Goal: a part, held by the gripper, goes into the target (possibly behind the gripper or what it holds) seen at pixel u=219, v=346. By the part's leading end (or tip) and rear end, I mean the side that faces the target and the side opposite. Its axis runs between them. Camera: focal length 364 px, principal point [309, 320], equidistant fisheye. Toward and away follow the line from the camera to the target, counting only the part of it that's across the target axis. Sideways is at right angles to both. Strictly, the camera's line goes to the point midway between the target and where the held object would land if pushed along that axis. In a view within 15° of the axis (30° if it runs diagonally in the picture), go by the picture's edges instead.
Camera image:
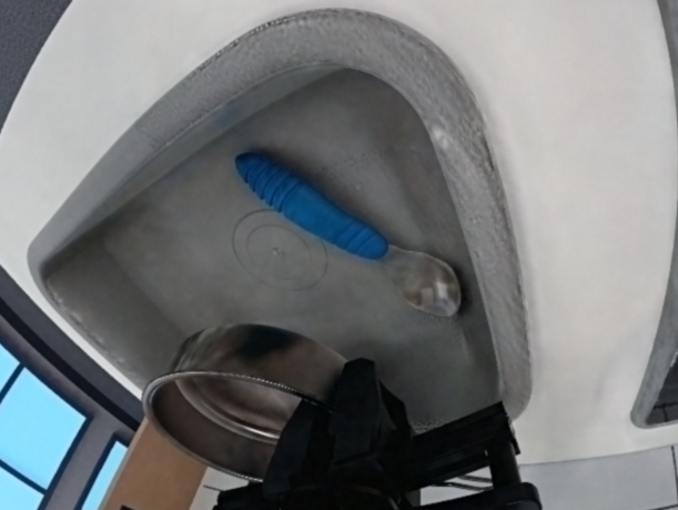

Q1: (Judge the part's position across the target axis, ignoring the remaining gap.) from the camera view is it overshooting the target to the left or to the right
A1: to the right
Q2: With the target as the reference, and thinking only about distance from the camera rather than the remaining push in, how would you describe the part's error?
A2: Further from the camera than the target
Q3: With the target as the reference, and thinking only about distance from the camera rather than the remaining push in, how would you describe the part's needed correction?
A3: Closer to the camera
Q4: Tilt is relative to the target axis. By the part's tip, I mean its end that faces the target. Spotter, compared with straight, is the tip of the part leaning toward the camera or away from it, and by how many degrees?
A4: Away from the camera, 6°
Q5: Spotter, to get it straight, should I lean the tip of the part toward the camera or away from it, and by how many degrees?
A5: Toward the camera, 6°
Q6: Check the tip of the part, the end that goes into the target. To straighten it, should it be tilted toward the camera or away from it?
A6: Toward the camera
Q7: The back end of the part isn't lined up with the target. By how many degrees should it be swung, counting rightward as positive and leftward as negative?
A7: -5°
